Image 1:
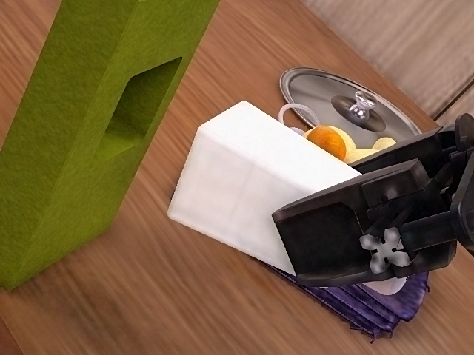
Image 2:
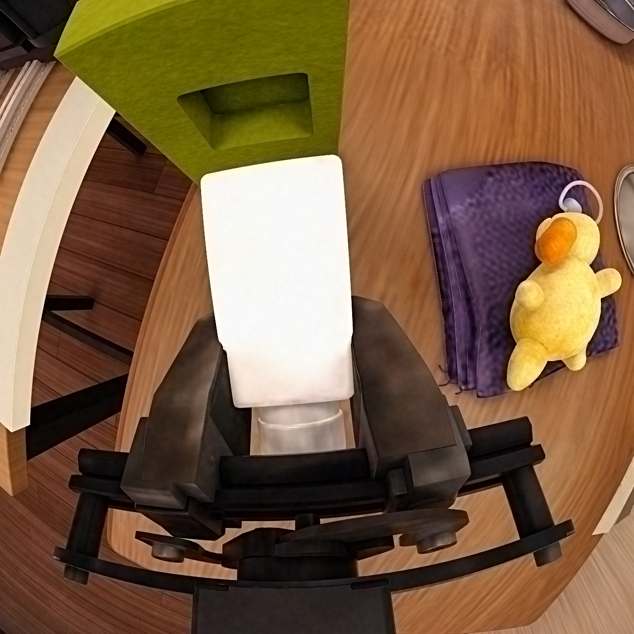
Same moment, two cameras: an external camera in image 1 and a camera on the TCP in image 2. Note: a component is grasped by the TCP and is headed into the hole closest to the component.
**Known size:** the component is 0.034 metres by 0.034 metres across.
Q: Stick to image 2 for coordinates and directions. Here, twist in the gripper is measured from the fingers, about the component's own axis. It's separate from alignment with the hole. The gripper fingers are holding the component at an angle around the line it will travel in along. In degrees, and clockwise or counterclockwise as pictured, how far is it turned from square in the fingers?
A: 1.9 degrees, counterclockwise

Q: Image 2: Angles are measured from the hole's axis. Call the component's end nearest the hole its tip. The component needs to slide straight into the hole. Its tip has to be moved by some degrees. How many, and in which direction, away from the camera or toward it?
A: 6.3 degrees, toward the camera.

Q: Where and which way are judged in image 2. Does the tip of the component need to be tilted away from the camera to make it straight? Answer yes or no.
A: no

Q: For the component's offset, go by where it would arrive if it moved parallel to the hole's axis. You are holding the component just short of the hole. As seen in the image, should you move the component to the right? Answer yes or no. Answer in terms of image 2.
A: No

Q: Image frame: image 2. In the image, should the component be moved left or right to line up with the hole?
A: Left

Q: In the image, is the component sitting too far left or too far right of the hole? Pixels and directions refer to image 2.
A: Right

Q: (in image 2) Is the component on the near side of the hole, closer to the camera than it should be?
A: No
